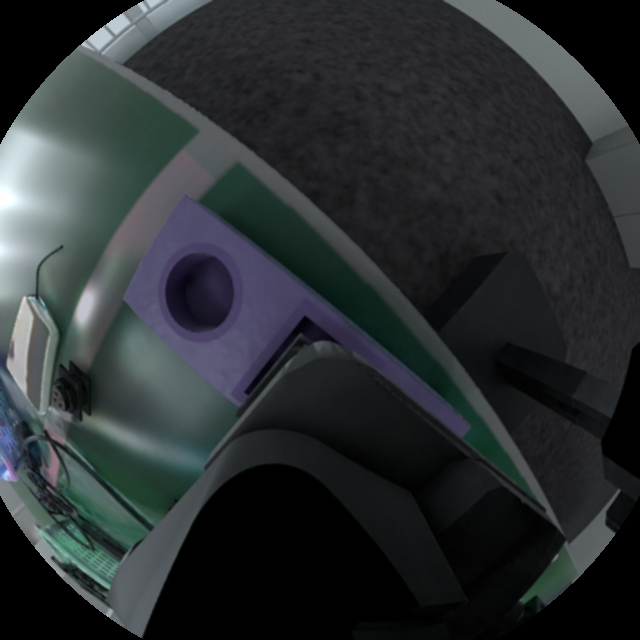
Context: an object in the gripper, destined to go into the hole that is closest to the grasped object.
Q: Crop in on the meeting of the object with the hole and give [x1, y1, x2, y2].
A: [210, 270, 430, 490]
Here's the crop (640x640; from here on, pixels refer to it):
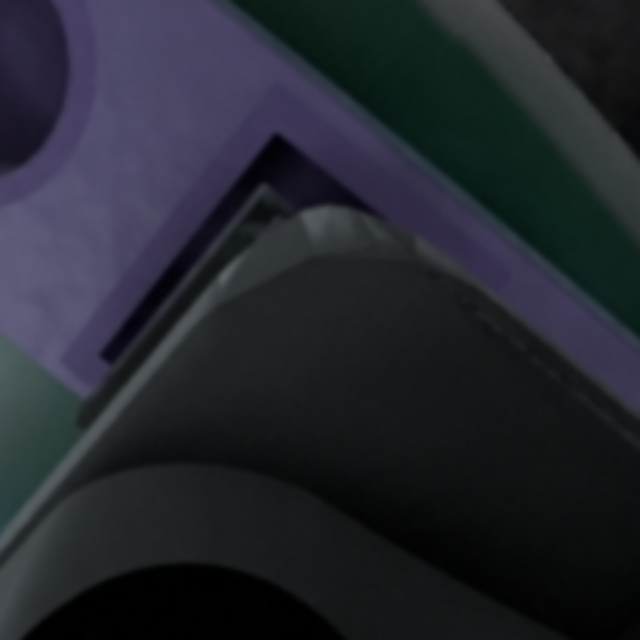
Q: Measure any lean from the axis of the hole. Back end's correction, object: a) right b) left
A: b
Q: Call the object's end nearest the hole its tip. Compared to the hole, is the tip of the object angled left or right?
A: Left.
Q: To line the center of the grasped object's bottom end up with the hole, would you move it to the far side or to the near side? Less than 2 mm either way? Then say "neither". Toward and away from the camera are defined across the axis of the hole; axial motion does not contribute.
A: near side
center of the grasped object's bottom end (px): (259, 368)
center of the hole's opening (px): (276, 325)
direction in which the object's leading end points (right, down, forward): [-0.21, -0.24, 0.95]
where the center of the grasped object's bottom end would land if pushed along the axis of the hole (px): (264, 350)
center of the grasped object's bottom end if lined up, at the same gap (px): (273, 342)
